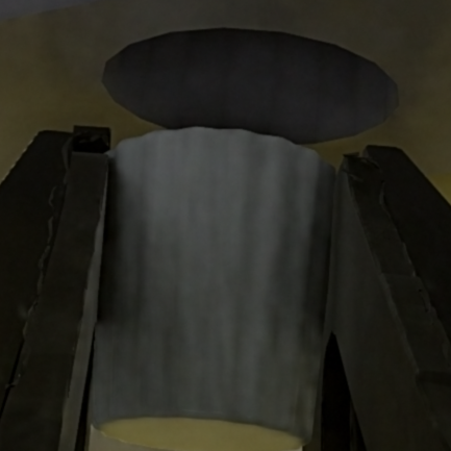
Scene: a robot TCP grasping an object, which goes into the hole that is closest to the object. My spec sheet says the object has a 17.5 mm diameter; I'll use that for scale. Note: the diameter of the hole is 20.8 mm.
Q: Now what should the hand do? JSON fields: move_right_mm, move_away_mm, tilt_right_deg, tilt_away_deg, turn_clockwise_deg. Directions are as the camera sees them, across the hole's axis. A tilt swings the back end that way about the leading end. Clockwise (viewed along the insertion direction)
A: {"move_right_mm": 1.7, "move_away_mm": -4.3, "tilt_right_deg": -2, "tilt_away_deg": 3, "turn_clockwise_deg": 0}
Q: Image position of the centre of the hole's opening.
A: (248, 93)
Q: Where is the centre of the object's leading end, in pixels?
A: (217, 171)
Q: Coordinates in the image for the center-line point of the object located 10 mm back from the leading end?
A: (209, 305)
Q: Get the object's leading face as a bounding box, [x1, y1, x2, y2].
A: [97, 123, 339, 212]
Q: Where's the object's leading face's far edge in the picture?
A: (215, 212)
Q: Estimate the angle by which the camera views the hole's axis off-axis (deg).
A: 67
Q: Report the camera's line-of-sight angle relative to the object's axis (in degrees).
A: 68
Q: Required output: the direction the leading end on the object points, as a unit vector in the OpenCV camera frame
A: [0.08, -0.94, 0.34]
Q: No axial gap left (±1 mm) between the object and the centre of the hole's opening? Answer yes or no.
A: No
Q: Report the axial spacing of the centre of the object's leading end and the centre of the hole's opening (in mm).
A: 5
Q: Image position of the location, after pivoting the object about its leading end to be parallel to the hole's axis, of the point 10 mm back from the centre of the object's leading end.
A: (204, 306)
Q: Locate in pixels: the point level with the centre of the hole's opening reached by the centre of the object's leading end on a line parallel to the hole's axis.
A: (223, 113)
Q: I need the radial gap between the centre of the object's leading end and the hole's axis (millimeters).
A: 5
